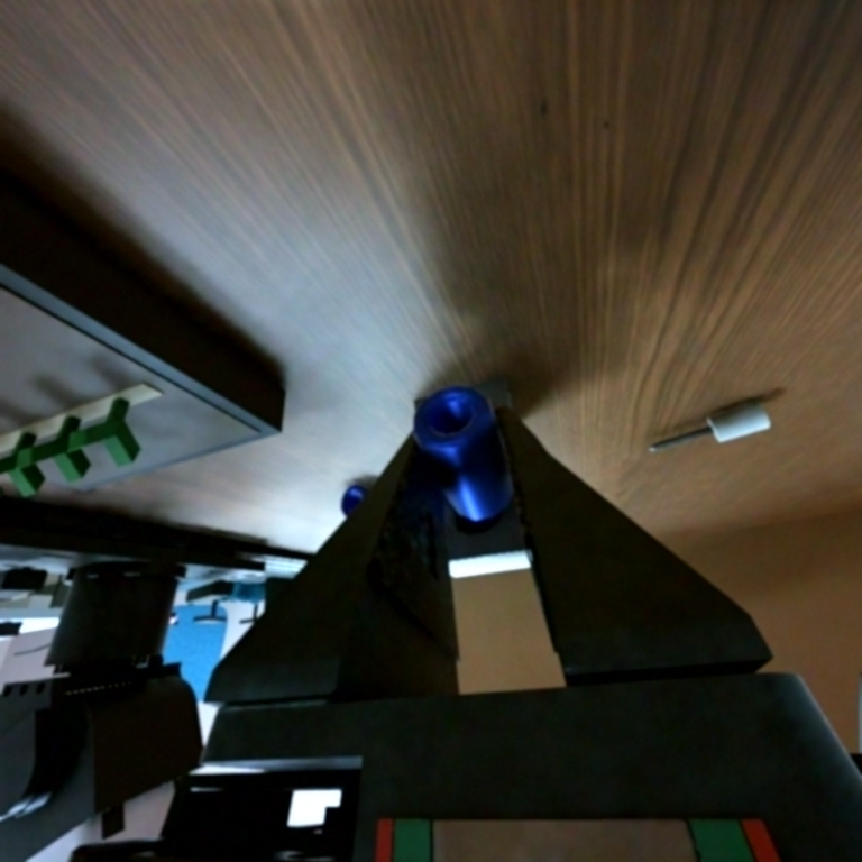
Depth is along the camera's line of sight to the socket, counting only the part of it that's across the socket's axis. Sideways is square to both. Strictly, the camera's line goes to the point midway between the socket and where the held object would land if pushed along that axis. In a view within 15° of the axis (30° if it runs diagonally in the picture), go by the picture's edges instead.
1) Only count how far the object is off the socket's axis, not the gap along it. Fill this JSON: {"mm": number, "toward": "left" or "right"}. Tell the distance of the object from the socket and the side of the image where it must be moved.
{"mm": 4.4, "toward": "left"}
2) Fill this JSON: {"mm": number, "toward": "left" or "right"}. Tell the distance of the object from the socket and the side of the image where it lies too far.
{"mm": 4.4, "toward": "right"}
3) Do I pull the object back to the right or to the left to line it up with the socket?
left
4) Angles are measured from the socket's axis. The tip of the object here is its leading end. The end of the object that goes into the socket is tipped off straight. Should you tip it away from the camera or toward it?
away
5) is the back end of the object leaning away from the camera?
yes
